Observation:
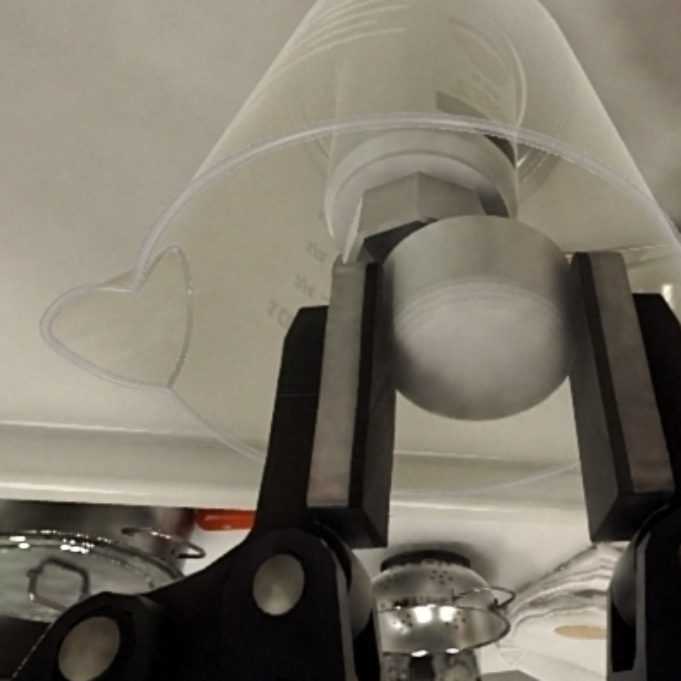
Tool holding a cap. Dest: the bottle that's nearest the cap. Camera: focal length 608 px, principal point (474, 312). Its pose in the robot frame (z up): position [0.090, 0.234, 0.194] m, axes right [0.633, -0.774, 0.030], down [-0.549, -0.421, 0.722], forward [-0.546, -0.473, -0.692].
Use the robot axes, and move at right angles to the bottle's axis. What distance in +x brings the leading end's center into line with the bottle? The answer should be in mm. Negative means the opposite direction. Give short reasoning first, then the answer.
Move right ≈ -9.3 mm, along [0.61, -0.79, 0.00]
Move away from the camera ≈ 0.1 mm, along [-0.79, -0.61, 0.00]
x: -9.3 × 0.61 + 0.1 × -0.79 = -5.8 mm
Final answer: -5.8
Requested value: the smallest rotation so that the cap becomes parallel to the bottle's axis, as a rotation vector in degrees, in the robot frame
[2, -3, 0]
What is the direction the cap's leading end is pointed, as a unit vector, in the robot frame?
[-0.05, -0.03, -1.00]
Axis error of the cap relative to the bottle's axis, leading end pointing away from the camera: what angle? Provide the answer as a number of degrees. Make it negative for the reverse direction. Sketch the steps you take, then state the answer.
Leading end at (475, 297)
10 mm back along its center line: (478, 342)
If it were straight, that would be at (477, 344)
The difference has a component of 2.4 px toward the camera
At about 4.34 px/mm, that's 2.4 / 4.34 = 0.6 mm
Its tail end leans asin(0.6 / 10) = 3° that way, so its leading end points away from the camera
Final answer: 3
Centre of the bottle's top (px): (419, 276)
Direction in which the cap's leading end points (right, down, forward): [-0.03, -0.68, 0.73]
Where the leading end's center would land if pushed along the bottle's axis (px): (474, 276)
